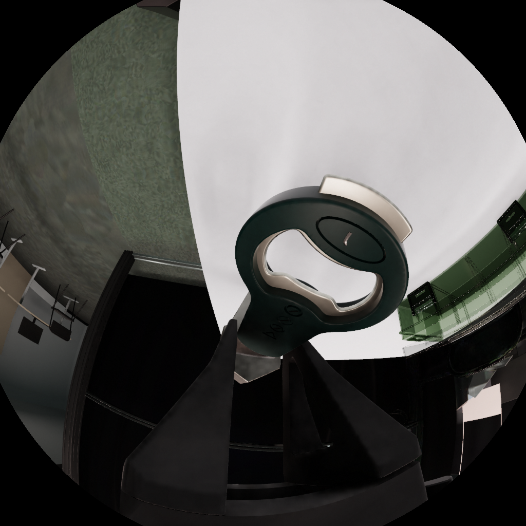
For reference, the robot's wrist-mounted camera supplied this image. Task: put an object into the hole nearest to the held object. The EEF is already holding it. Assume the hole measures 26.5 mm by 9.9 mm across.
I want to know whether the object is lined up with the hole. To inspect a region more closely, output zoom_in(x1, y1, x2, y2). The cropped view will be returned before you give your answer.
zoom_in(180, 250, 350, 420)
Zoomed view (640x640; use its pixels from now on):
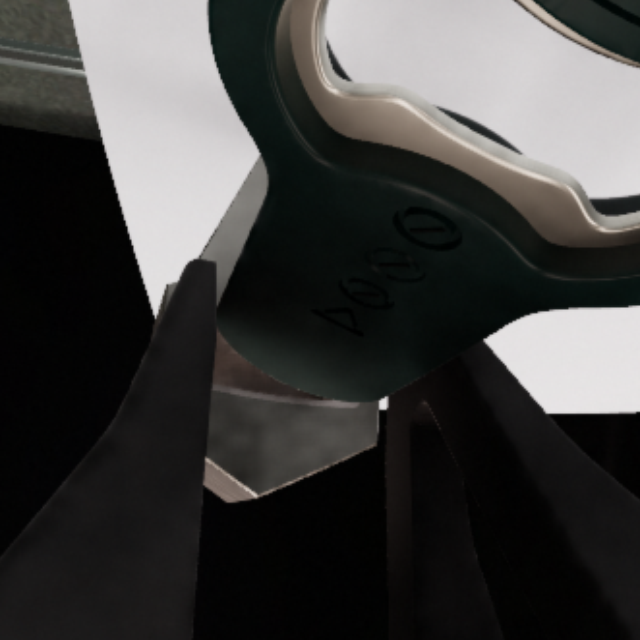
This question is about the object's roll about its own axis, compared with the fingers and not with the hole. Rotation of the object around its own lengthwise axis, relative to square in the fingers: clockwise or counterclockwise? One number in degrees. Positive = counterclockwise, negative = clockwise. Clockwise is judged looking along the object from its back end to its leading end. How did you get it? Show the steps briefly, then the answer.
Across its leading end, its midline runs from (253, 338) to (324, 374)
Square in the fingers, that would run from (250, 351) to (328, 361)
So it's rolled about 21° clockwise
=> -21
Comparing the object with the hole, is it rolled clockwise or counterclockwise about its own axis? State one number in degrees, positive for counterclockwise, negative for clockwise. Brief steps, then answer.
Across its leading end, its midline runs from (253, 338) to (324, 374)
Matched to the hole, that would run from (250, 350) to (328, 362)
So it's rolled about 20° clockwise
=> -20
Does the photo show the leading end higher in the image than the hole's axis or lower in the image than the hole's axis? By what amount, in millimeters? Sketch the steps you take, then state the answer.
Leading end at (289, 356), hole at (271, 366)
Gap along the axis ≈ 15.0 mm
Pushed straight in, it lands at (267, 376)
Its miss has a component of 9.5 px down in the image
Scale that way ≈ 5.63 px/mm
Offset = 9.5 / 5.63 = 1.7 mm
=> 1.7 mm lower
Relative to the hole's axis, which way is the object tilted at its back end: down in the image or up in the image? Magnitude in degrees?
1° up
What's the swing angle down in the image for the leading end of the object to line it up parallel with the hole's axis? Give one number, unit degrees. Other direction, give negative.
-1
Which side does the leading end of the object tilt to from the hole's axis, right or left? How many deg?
1° right
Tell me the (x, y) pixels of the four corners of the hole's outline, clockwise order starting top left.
(198, 326), (348, 350), (344, 404), (190, 381)
